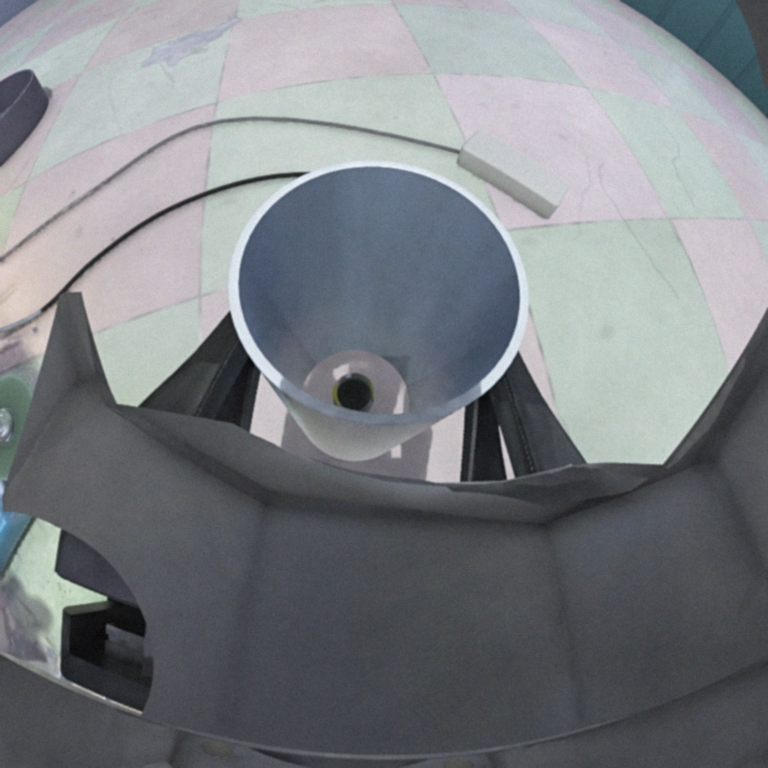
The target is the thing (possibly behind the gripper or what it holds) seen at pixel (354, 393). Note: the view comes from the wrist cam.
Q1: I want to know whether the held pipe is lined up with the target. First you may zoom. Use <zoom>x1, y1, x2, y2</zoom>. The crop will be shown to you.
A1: <zoom>280, 300, 480, 500</zoom>
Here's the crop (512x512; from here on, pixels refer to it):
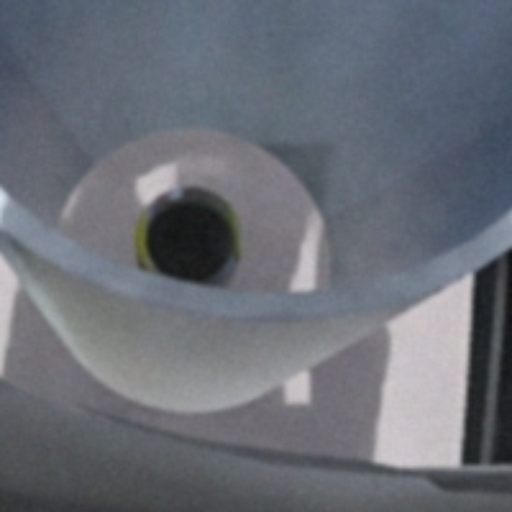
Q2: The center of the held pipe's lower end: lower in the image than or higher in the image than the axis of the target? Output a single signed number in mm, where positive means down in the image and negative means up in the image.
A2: 6.8
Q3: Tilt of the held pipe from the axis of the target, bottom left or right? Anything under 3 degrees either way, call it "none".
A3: none
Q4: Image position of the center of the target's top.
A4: (189, 238)
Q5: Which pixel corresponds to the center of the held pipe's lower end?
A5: (191, 261)
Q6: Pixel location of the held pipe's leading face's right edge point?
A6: (339, 265)
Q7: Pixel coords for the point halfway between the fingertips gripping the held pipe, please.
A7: (240, 16)
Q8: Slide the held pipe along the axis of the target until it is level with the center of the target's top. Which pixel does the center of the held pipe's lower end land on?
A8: (190, 270)
